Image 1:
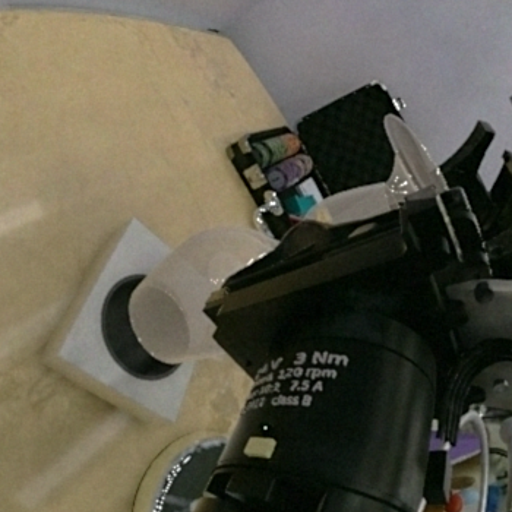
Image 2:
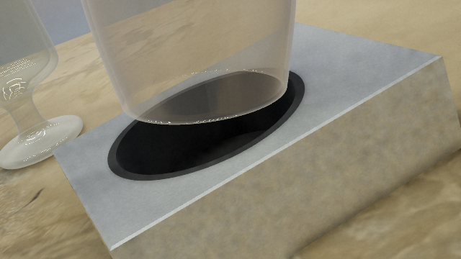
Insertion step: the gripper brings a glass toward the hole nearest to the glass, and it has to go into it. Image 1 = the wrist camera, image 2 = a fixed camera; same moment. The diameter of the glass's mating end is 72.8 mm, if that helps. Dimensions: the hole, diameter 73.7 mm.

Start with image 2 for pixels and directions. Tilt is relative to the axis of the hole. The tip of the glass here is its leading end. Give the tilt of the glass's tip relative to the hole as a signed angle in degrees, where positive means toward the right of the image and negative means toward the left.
-15°
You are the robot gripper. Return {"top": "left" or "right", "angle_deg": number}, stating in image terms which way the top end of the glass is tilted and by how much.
{"top": "right", "angle_deg": 15}
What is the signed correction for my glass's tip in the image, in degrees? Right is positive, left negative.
15°
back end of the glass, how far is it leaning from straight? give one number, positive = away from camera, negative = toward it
+2°
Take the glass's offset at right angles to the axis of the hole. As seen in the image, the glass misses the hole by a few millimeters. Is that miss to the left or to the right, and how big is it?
To the right, 3.8 mm
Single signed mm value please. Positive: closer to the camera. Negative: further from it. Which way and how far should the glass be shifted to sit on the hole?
-2.8
